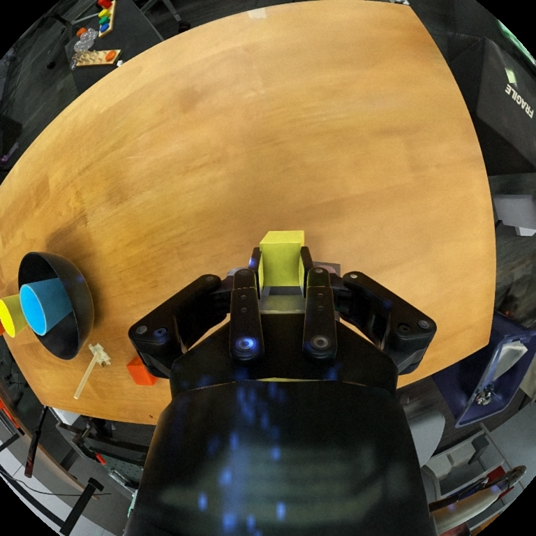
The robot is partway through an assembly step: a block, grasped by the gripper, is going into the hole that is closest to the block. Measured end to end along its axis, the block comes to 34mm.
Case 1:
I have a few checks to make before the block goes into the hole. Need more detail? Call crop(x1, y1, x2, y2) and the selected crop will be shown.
crop(220, 220, 320, 320)
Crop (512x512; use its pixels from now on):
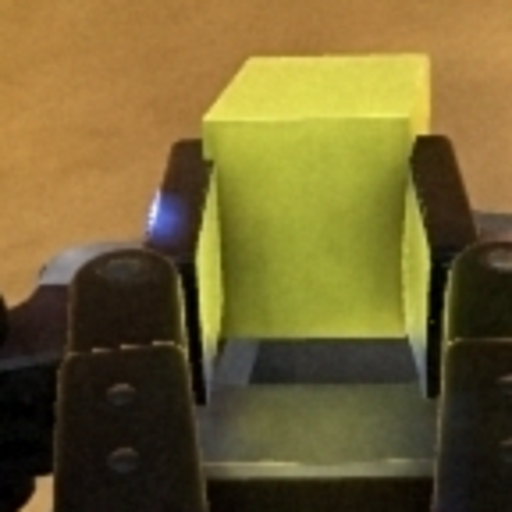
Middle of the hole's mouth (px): (330, 310)
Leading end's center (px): (327, 293)
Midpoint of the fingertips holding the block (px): (313, 199)
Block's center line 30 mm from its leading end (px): (323, 108)
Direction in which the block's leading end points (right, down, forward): [0.05, 0.90, 0.44]
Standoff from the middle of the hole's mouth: 4 mm
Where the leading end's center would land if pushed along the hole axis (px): (328, 310)

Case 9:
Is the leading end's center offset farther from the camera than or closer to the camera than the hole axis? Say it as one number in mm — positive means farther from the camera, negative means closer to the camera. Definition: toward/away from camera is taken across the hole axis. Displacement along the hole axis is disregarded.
0

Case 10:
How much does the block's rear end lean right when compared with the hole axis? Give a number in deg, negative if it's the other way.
+1

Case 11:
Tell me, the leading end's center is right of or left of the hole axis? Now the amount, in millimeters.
0 mm

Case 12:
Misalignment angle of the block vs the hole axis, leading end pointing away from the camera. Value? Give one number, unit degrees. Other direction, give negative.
-18

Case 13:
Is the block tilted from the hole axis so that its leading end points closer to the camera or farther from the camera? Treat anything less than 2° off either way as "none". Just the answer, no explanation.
Closer
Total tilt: 18°
